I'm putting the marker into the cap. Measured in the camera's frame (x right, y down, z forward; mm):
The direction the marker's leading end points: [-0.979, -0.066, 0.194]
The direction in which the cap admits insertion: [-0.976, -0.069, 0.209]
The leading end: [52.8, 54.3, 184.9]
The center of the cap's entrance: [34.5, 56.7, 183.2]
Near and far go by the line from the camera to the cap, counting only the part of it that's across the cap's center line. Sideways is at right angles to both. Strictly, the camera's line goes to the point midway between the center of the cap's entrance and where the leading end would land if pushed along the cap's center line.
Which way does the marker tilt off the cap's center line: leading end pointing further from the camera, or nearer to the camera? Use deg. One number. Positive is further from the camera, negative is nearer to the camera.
-0.8

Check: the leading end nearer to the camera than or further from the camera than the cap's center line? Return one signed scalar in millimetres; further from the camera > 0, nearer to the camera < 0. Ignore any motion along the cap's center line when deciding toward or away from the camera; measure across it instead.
4.3

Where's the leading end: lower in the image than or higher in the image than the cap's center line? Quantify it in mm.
5.0 mm higher

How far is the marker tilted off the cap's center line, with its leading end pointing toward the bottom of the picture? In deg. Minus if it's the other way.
0.4
